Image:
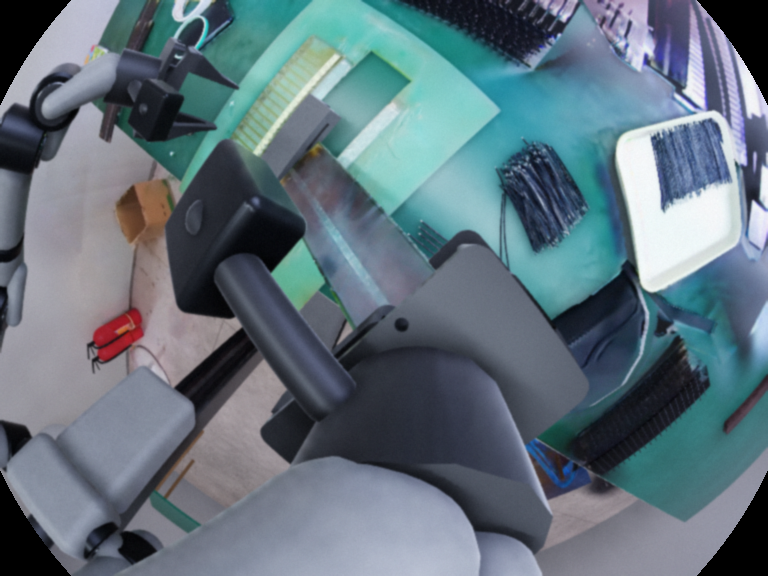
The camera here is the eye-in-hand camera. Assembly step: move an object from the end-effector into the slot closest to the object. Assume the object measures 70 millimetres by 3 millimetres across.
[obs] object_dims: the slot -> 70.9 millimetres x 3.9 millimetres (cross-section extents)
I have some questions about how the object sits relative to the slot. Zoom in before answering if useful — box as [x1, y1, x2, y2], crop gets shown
[270, 60, 570, 360]
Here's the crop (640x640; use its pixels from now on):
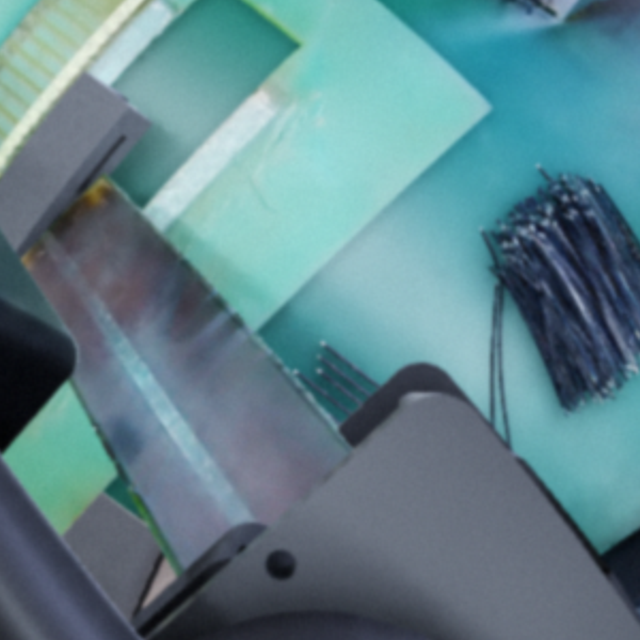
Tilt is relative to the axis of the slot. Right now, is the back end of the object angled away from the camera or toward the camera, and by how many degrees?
Toward the camera, 17 degrees
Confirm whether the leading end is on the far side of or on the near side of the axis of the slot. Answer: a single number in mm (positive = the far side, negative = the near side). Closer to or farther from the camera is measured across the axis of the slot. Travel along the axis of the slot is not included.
6
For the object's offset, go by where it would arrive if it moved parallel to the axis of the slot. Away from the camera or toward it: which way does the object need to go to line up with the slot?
toward
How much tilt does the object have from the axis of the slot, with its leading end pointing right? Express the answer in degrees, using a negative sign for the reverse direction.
2
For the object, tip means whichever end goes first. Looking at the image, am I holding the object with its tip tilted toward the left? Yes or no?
No
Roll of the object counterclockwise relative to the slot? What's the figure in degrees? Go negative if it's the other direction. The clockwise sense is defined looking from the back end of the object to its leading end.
-10
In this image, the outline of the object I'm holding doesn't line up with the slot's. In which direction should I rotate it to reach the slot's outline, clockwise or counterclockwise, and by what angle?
Counterclockwise, 10°.
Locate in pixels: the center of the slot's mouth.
[80, 190]
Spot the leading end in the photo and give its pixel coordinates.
[57, 222]
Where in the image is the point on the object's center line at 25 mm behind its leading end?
[72, 243]
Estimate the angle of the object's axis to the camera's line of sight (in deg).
31
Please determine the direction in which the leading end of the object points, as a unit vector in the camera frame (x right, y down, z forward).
[-0.50, -0.71, 0.49]
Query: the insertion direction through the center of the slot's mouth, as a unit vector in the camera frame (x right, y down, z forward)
[-0.62, -0.75, 0.23]
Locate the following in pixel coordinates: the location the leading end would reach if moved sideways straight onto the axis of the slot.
[81, 190]
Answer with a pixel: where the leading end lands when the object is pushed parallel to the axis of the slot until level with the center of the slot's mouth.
[57, 222]
